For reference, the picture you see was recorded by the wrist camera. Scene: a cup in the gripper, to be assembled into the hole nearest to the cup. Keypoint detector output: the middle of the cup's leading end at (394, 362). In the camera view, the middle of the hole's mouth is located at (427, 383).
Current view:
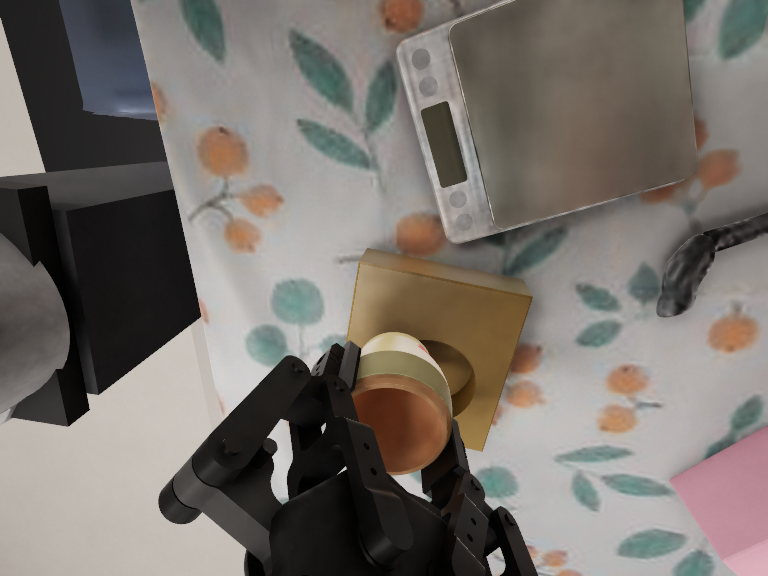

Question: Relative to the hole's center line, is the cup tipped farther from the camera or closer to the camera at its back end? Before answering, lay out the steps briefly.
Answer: Leading end at (394, 362)
50 mm back along its center line: (389, 423)
If it were straight, that would be at (383, 418)
The difference has a component of 3.9 px farther from the camera
At about 1.82 px/mm, that's 3.9 / 1.82 = 2.1 mm
Its back end leans asin(2.1 / 50) = 2° that way, so its leading end points closer to the camera
=> farther
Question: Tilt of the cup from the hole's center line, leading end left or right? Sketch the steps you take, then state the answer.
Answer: Leading end at (394, 362)
50 mm back along its center line: (389, 423)
If it were straight, that would be at (383, 418)
The difference has a component of 6.3 px right
At about 2.21 px/mm, that's 6.3 / 2.21 = 2.9 mm
Its back end leans asin(2.9 / 50) = 3° that way, so its leading end points left
=> left
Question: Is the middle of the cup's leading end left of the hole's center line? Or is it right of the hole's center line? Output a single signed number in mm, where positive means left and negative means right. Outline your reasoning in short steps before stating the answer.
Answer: Leading end at (394, 362), hole at (427, 383)
Gap along the axis ≈ 5.2 mm
Pushed straight in, it lands at (395, 358)
Its miss has a component of 34.1 px left
Scale that way ≈ 1.74 px/mm
Offset = 34.1 / 1.74 = 19.6 mm
=> 19.6
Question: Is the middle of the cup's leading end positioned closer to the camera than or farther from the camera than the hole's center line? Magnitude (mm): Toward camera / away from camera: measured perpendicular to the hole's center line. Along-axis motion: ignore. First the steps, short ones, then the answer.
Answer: Leading end at (394, 362), hole at (427, 383)
Gap along the axis ≈ 5.2 mm
Pushed straight in, it lands at (395, 358)
Its miss has a component of 20.3 px closer to the camera
Scale that way ≈ 1.51 px/mm
Offset = 20.3 / 1.51 = 13.4 mm
=> 13.4 mm closer
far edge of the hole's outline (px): (421, 422)
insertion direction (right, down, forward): [0.12, -0.34, 0.93]
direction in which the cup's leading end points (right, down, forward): [0.07, -0.38, 0.92]
